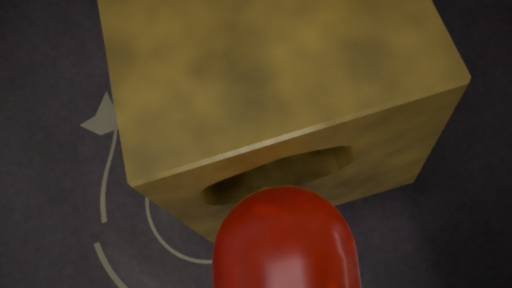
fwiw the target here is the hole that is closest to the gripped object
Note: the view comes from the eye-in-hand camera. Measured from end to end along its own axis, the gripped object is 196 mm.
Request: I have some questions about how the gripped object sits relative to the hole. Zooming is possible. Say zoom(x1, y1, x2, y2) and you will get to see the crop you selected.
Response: zoom(150, 28, 410, 288)
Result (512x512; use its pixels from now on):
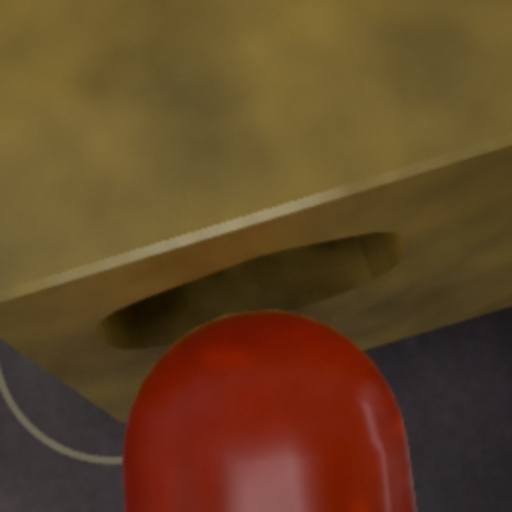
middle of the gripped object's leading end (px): (253, 315)
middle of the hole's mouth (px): (252, 293)
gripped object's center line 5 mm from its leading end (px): (258, 383)
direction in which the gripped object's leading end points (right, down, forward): [-0.06, -0.94, 0.35]
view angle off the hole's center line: 72°
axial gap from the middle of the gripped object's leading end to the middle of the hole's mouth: 1.4 mm
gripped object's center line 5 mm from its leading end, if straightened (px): (272, 380)

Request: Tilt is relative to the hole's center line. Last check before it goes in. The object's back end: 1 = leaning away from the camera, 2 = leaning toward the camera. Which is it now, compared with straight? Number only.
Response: 1

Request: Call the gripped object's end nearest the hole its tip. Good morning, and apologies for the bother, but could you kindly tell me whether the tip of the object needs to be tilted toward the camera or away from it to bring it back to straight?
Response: Away

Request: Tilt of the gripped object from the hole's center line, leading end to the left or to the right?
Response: right

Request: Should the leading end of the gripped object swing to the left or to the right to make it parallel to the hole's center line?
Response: left
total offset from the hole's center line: 0.5 mm
